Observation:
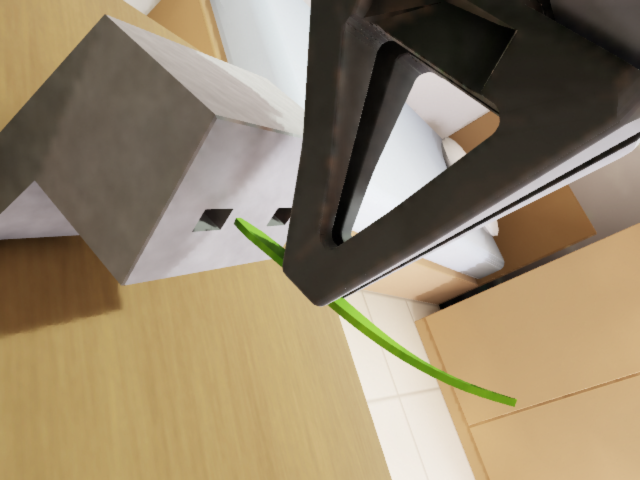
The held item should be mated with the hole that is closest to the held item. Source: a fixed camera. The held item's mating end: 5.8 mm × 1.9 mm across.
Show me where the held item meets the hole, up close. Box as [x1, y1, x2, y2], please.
[150, 160, 290, 300]
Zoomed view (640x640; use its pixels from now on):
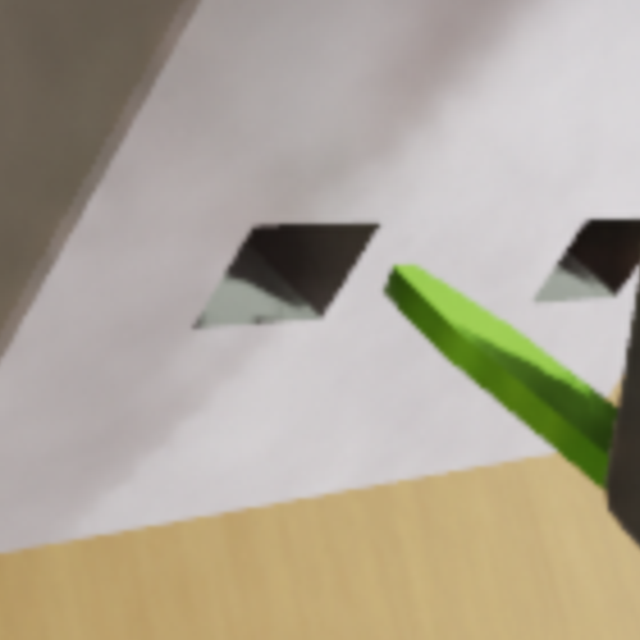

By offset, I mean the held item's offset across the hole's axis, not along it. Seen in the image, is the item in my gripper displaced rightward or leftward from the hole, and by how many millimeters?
Rightward, 4.5 mm

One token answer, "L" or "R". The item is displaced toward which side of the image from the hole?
R

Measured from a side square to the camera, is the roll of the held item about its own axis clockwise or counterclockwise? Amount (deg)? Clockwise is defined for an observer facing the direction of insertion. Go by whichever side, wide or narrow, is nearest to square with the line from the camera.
Counterclockwise, 27°

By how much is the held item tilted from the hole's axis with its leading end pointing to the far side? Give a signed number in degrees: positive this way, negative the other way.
4

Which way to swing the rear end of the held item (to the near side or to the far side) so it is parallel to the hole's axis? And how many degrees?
Far side, 4°

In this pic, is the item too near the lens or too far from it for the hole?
Too far

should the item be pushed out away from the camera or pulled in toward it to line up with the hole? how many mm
pulled in toward the camera, 2.9 mm

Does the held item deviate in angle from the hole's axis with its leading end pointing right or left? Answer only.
Left
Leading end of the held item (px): (398, 277)
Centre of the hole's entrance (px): (289, 274)
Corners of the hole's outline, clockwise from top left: (253, 225), (381, 222), (322, 319), (191, 329)
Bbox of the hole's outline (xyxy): [191, 222, 381, 329]
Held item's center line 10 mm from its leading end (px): (512, 368)
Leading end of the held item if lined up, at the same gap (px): (327, 313)
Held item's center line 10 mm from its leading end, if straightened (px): (504, 384)
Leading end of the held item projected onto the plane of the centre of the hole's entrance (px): (360, 239)
